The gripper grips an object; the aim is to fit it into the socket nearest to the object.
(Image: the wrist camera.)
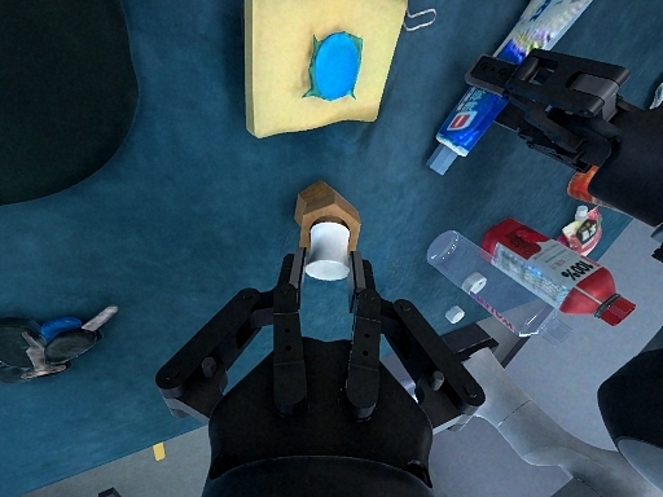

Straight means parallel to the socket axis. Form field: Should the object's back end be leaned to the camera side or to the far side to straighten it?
The back end should be leaned 37° to the camera side.
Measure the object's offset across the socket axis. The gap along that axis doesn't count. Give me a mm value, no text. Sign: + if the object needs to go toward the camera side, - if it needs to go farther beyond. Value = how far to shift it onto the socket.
-5.2
